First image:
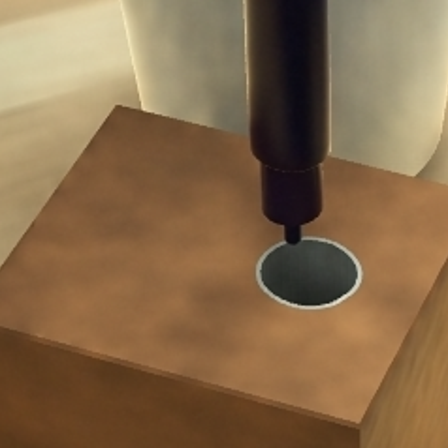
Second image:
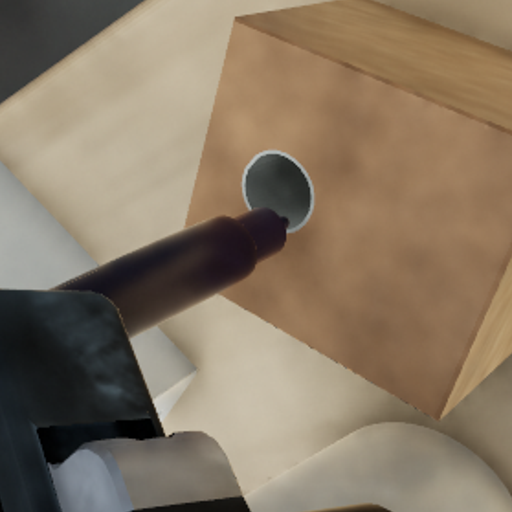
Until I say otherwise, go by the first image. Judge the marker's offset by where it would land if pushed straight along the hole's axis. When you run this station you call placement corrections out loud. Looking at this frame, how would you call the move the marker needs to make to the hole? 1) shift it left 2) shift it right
2
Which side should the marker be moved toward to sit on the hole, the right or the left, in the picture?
right
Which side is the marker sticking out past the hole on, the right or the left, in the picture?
left
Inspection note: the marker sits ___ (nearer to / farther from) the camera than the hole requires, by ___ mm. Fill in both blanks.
Farther from, 5.2 mm
